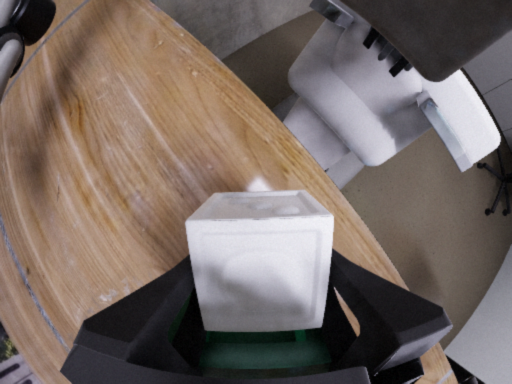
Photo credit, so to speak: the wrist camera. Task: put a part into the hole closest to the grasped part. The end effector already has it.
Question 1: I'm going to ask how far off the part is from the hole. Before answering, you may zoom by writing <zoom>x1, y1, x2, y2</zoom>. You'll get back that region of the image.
<zoom>70, 114, 340, 384</zoom>
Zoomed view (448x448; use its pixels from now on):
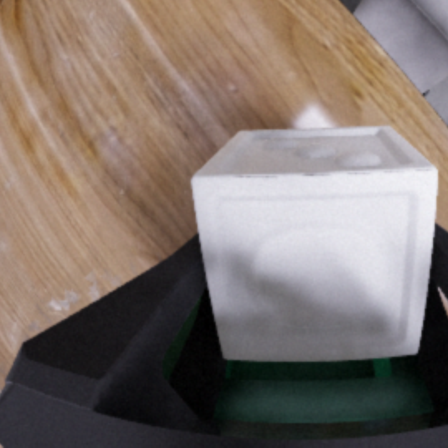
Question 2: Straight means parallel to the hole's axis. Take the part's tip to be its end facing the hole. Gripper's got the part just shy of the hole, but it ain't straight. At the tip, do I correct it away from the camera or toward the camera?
Away
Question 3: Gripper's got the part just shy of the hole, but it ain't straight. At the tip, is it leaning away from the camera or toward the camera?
Toward
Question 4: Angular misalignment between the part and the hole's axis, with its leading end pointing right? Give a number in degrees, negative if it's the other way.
-1
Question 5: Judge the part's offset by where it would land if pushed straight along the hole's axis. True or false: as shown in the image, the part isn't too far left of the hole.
True
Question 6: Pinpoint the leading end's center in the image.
(319, 305)
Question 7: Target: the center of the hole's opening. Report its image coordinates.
(297, 312)
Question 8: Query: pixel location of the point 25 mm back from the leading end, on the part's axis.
(317, 238)
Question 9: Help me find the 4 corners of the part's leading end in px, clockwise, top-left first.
(251, 264), (387, 260), (419, 355), (222, 360)
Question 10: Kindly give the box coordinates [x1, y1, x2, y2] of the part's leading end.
[222, 260, 419, 360]
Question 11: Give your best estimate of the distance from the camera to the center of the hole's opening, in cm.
12.7 cm
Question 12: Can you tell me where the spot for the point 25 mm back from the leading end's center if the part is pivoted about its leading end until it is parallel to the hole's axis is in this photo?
(317, 244)
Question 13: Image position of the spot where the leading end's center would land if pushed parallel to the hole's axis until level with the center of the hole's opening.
(320, 313)
